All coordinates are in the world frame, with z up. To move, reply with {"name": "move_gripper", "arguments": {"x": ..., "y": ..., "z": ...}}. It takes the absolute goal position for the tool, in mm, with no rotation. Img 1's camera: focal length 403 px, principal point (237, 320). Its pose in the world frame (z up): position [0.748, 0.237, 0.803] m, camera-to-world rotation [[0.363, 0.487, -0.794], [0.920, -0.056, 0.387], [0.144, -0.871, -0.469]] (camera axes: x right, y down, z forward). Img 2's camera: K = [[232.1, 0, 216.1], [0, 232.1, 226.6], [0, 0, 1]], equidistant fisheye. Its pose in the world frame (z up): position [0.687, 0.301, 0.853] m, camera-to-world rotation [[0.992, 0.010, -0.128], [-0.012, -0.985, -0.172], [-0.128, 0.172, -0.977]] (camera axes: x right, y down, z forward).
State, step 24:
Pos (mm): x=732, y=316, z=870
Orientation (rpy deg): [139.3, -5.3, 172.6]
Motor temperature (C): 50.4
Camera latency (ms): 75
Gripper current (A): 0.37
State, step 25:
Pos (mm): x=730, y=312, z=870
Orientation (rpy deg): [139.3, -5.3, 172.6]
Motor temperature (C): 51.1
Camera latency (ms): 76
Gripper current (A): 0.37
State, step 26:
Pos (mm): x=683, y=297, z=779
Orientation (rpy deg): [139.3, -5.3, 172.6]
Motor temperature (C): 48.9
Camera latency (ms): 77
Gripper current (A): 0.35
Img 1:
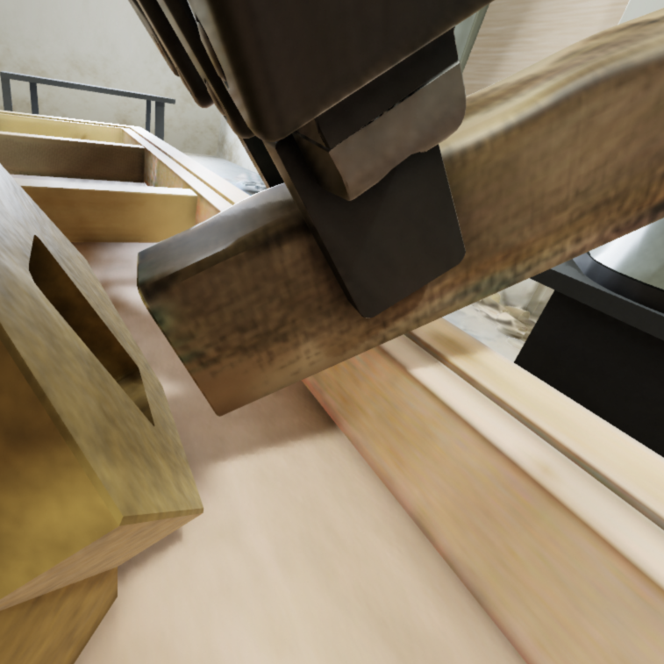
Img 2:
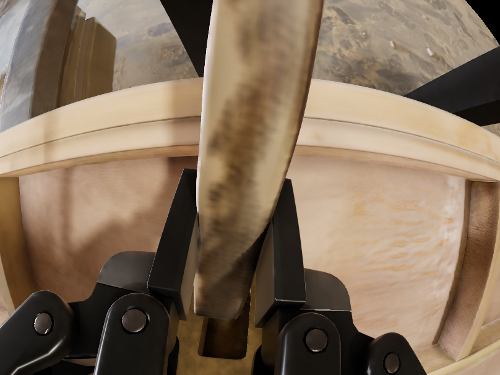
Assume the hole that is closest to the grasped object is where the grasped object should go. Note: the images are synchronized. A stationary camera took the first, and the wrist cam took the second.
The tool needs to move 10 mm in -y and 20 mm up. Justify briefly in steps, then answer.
Now at x=683, y=297, z=779
Move by x=0, y=-10, z=20
x: 683 + 0 = 683
y: 297 - 10 = 287
z: 779 + 20 = 799
=> {"name": "move_gripper", "arguments": {"x": 683, "y": 287, "z": 799}}

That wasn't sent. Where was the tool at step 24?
x=732, y=316, z=870

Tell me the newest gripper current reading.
0.35 A
